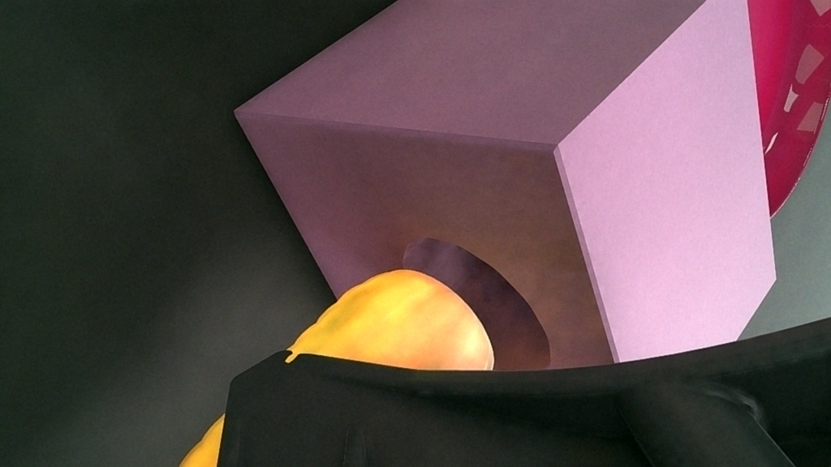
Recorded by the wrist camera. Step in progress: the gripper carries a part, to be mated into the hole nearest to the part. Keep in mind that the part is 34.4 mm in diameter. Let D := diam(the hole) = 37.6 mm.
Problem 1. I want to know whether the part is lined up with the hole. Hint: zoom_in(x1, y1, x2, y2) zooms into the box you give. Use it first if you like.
zoom_in(350, 137, 680, 467)
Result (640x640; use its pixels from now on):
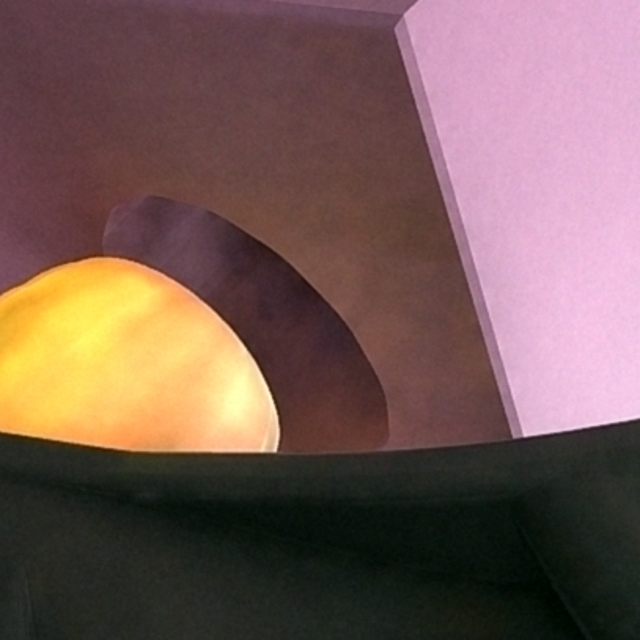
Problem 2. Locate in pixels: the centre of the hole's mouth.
x=237, y=338
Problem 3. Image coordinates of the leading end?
x=212, y=317
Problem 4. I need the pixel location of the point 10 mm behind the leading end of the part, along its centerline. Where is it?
x=144, y=387
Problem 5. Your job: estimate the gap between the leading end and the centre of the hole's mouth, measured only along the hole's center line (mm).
2.0
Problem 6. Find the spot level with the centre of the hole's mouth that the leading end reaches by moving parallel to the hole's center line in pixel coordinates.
x=223, y=305
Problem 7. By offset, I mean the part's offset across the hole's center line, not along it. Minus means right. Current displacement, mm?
3.3 mm
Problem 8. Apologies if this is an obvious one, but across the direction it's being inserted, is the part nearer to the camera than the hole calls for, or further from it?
nearer
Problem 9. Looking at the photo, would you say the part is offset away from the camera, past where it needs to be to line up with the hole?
No
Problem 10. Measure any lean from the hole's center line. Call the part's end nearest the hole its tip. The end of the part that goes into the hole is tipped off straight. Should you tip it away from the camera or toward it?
away
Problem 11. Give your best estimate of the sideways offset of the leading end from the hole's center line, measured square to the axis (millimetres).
4.7
